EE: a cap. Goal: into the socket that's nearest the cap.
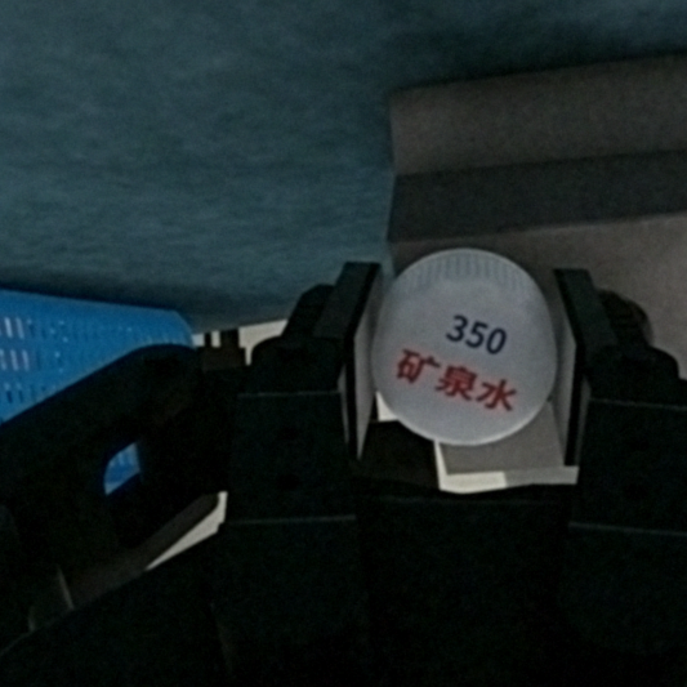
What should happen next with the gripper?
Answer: Tilt the cap's back end 2° left and 24° to the far side, pivoting on its leading end. Move the cap 21.7 mm right and 23.9 mm to the far side. Then slide it straight in.
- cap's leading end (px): (464, 330)
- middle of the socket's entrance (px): (570, 348)
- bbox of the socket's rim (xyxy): [485, 286, 654, 401]
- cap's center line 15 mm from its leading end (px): (464, 362)
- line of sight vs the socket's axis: 48°
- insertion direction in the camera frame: [-0.01, -0.60, 0.80]
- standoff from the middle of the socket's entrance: 15.8 mm
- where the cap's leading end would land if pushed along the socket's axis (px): (465, 275)
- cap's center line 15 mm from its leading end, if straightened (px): (463, 390)
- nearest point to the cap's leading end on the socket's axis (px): (575, 402)
